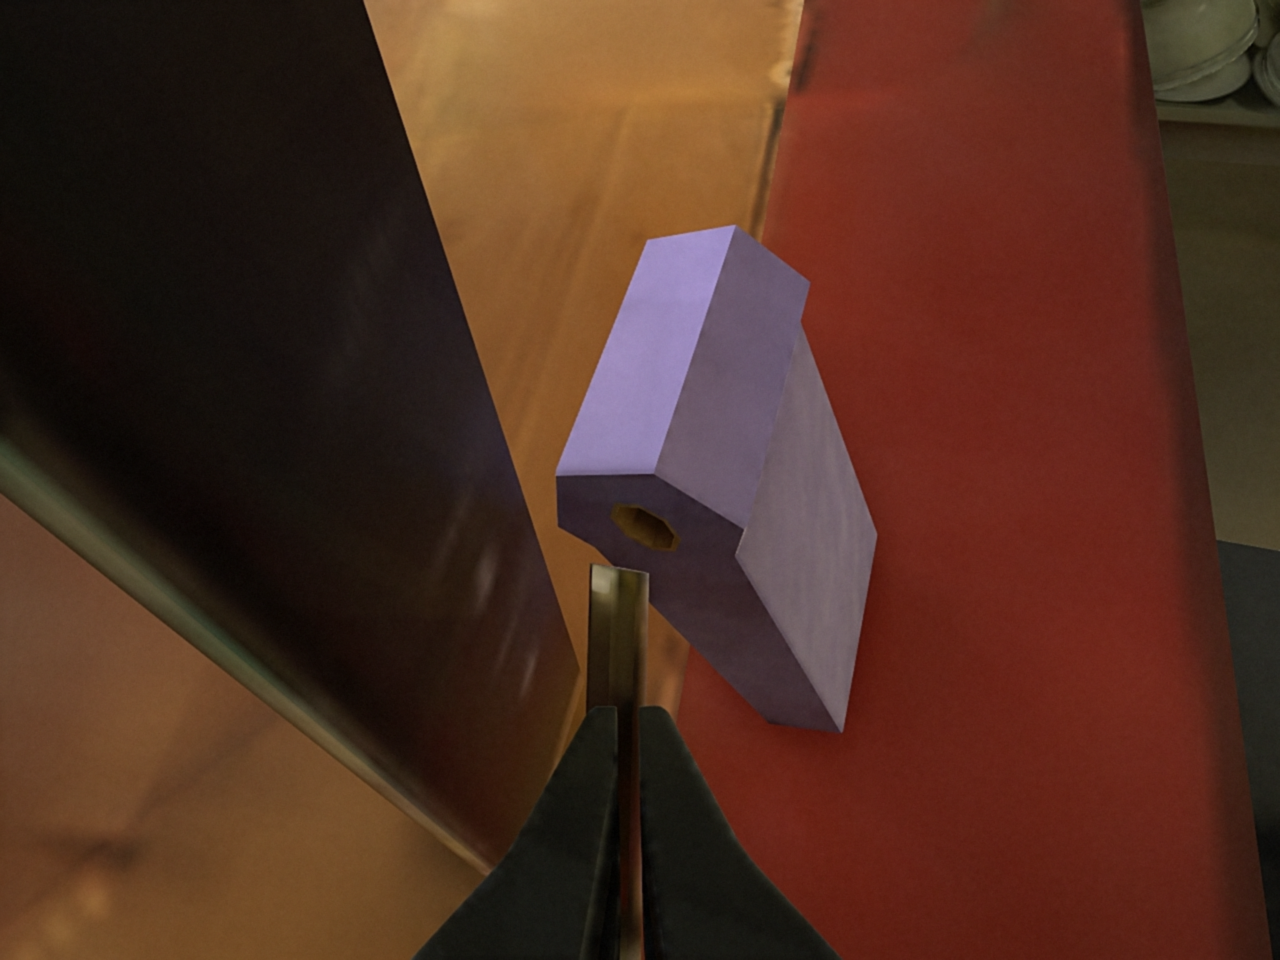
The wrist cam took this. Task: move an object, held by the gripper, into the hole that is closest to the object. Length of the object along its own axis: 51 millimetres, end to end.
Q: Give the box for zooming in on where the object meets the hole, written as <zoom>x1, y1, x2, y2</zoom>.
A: <zoom>480, 400, 760, 680</zoom>
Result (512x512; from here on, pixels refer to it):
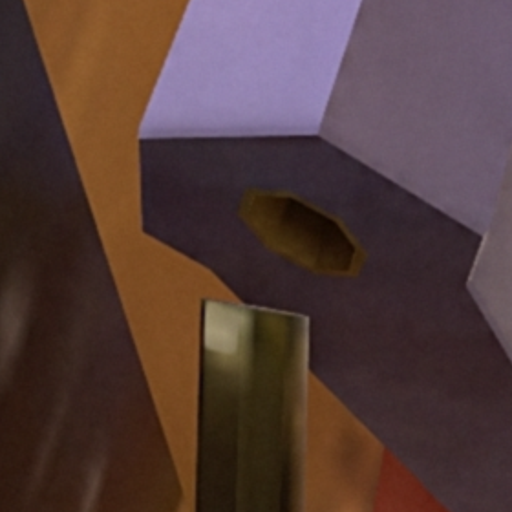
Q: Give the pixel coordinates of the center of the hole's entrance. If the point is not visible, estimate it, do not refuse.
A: (302, 234)
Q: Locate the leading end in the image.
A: (255, 299)
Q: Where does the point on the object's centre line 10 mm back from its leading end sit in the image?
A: (251, 446)
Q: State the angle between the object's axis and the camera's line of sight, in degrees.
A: 89
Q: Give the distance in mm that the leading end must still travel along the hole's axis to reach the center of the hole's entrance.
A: 6 mm
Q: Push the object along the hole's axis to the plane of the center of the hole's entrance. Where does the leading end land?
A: (279, 225)
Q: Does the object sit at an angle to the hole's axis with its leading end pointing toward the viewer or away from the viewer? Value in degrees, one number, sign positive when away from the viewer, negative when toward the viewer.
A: -23
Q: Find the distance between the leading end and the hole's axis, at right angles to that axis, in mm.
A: 2
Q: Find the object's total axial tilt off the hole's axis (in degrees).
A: 29
